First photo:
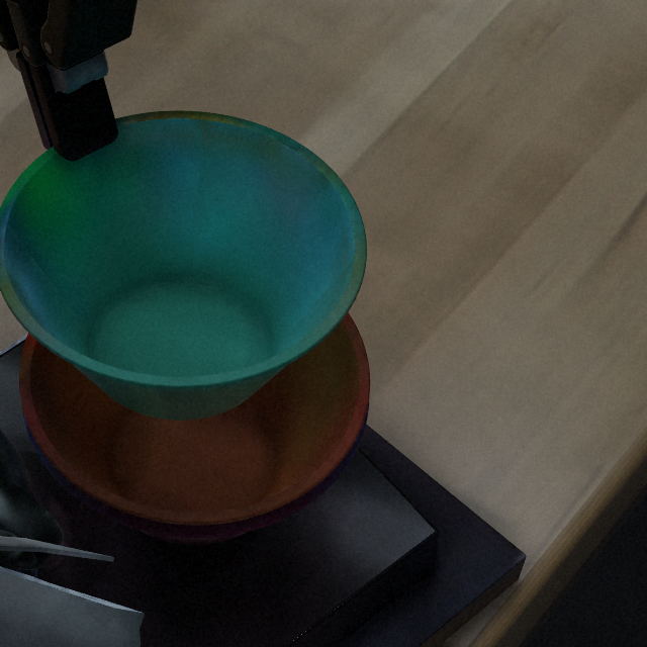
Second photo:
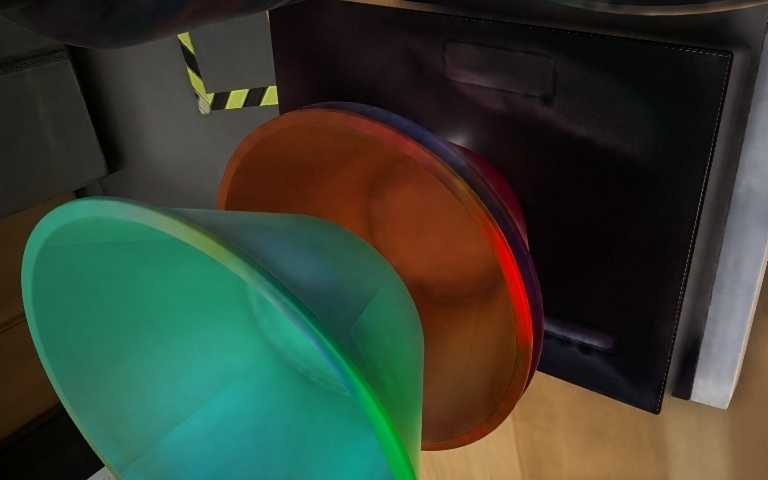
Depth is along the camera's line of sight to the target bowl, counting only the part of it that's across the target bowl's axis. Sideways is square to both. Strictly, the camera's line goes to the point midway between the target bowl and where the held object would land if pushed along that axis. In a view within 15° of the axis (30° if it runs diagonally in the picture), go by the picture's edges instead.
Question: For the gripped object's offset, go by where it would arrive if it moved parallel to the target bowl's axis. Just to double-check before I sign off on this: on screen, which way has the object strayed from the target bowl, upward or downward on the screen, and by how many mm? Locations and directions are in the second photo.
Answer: Upward, 0.7 mm

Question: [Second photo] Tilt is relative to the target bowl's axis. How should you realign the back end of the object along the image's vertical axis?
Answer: Tilt it up

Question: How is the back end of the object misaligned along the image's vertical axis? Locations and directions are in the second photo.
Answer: Tilted down

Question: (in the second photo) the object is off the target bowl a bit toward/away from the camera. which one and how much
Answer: toward, 5.4 mm
